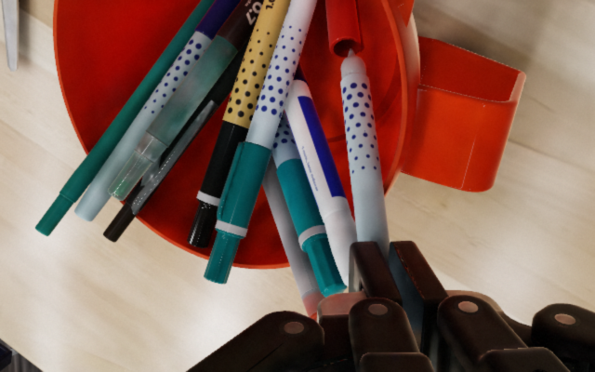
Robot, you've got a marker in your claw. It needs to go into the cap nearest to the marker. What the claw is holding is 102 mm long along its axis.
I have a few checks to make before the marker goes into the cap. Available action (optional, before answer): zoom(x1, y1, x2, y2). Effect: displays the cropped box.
zoom(300, 30, 420, 150)
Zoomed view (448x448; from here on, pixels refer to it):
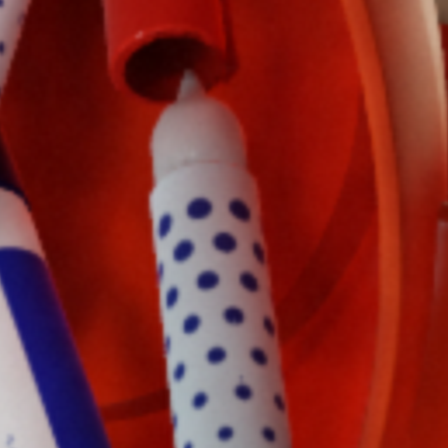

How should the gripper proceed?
Shift the marker 0.0017 m to the left. Then push it straight in.

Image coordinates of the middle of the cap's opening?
(171, 69)

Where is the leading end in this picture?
(189, 72)

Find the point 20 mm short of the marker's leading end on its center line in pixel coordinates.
(208, 238)

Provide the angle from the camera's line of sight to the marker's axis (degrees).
49°

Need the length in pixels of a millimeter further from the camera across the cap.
6.9

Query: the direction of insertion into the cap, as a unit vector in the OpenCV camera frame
[-0.05, -0.88, 0.47]

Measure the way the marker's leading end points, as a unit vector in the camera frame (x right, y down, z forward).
[-0.05, -0.88, 0.48]

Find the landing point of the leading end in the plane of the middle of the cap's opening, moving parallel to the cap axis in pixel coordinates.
(188, 65)

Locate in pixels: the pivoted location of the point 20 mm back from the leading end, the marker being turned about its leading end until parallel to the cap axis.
(208, 239)

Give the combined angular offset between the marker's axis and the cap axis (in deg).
0°
